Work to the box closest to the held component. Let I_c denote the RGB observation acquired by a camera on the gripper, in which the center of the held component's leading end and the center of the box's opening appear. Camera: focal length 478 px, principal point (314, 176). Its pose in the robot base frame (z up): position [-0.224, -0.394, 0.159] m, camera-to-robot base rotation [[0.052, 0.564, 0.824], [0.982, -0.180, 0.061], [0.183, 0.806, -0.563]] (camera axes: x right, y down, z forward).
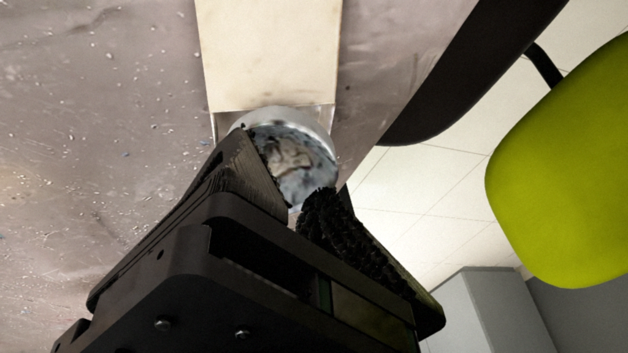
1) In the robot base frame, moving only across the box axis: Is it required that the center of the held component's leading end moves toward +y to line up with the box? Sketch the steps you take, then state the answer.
Move to the right ≈ -3.8 mm, along [0.01, 1.00, 0.00]
Move away from the viewer ≈ 8.5 mm, along [1.00, -0.01, 0.00]
y: -3.8 × 1.0 + 8.5 × -0.01 = -3.9 mm
Answer: no
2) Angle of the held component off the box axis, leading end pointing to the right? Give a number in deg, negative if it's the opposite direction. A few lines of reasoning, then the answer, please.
Leading end at (282, 151)
10 mm back along its center line: (280, 167)
If it were straight, that would be at (285, 169)
The difference has a component of 5.0 px to the left
At about 2.38 px/mm, that's 5.0 / 2.38 = 2.1 mm
Its tail end leans asin(2.1 / 10) = 12° that way, so its leading end points to the right
Answer: +12
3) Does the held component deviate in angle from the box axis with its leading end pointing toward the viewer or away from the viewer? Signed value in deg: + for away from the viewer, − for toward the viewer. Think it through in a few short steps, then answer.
Leading end at (282, 151)
10 mm back along its center line: (280, 167)
If it were straight, that would be at (285, 169)
The difference has a component of 2.6 px toward the viewer
At about 1.4 px/mm, that's 2.6 / 1.4 = 1.9 mm
Its tail end leans asin(1.9 / 10) = 11° that way, so its leading end points away from the viewer
Answer: +11
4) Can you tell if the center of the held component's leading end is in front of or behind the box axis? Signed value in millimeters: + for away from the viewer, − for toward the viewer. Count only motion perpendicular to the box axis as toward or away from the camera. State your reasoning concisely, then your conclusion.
Leading end at (282, 151), box at (272, 146)
Gap along the axis ≈ 10.2 mm
Pushed straight in, it lands at (279, 133)
Its miss has a component of 11.9 px toward the viewer
Scale that way ≈ 1.41 px/mm
Offset = 11.9 / 1.41 = 8.4 mm
Answer: -8.4
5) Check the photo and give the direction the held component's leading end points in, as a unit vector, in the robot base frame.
[0.19, 0.21, -0.96]
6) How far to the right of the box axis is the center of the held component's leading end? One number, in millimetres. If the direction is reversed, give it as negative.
+3.8
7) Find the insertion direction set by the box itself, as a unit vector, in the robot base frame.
[0.00, 0.00, -1.00]
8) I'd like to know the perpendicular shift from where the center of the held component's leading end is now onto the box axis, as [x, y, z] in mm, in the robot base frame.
[8.5, -3.9, 0.0]
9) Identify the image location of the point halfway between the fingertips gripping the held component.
(276, 167)
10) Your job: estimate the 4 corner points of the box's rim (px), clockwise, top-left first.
(213, 112), (332, 103), (320, 174), (221, 184)
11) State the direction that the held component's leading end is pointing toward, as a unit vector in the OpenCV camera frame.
[0.04, -0.71, 0.71]
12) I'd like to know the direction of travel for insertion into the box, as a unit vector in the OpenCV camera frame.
[-0.18, -0.81, 0.56]
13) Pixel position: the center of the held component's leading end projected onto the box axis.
(275, 164)
